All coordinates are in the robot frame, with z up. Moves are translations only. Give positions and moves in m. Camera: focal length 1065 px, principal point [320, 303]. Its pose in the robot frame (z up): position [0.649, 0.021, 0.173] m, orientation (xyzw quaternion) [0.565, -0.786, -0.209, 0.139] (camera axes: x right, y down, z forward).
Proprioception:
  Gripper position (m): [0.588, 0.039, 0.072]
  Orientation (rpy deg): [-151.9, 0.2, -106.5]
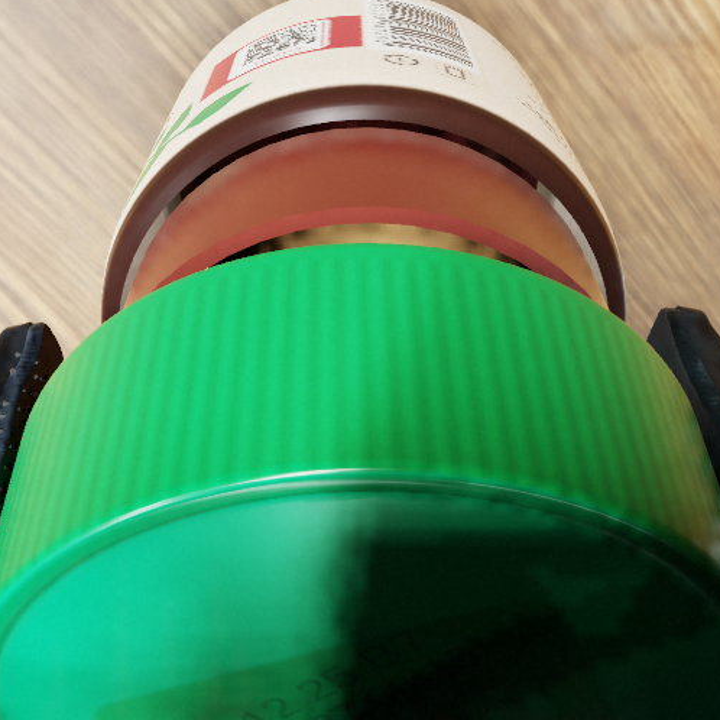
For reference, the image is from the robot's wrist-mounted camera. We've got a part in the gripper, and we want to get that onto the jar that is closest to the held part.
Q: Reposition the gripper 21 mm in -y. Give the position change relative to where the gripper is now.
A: [0.000, -0.021, 0.000]
